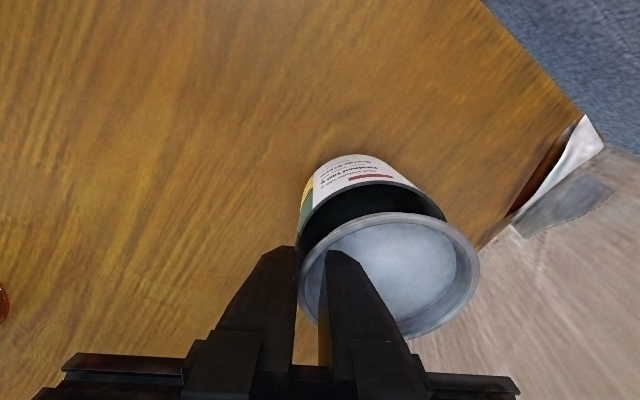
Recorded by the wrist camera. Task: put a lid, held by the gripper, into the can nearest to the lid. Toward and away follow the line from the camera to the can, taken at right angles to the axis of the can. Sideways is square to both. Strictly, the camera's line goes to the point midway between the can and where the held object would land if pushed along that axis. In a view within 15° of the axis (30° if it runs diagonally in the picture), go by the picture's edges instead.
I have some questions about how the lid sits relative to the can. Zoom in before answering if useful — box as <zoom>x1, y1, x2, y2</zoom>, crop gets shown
<zoom>260, 150, 510, 400</zoom>
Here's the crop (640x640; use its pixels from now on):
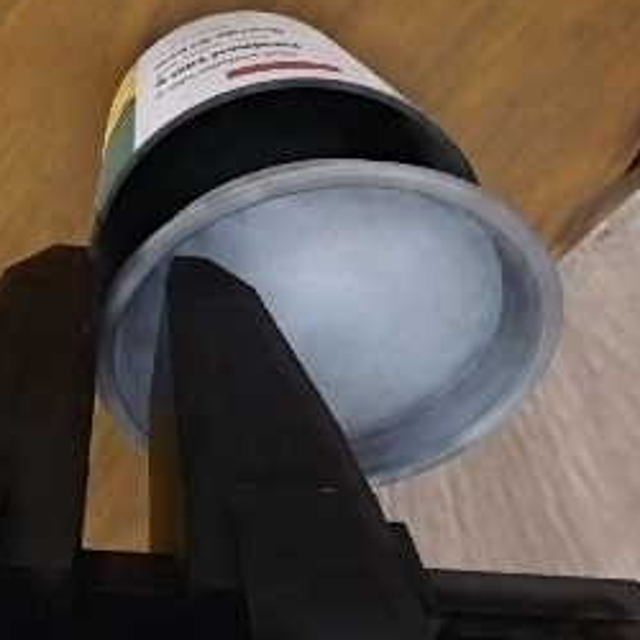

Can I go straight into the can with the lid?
Not yet. Swing the lid's back end 3° right and 7° towards the camera, pivoting on its leading end. Move the lid 0.54 cm towards the camera. Then slide it straight in.

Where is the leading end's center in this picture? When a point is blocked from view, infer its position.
[309, 318]

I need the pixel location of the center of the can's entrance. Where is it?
[287, 268]

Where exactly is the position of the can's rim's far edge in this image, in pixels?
[340, 404]

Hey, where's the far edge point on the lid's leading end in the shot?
[354, 430]

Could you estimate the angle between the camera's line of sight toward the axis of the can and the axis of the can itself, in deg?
36°

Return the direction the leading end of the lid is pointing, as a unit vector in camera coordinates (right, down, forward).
[-0.02, -0.48, 0.88]

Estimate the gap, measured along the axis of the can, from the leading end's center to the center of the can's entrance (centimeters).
0.65 cm

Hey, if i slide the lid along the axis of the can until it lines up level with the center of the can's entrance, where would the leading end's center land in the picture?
[299, 293]

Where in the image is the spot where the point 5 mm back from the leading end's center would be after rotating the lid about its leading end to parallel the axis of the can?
[318, 340]

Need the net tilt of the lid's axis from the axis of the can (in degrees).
8°
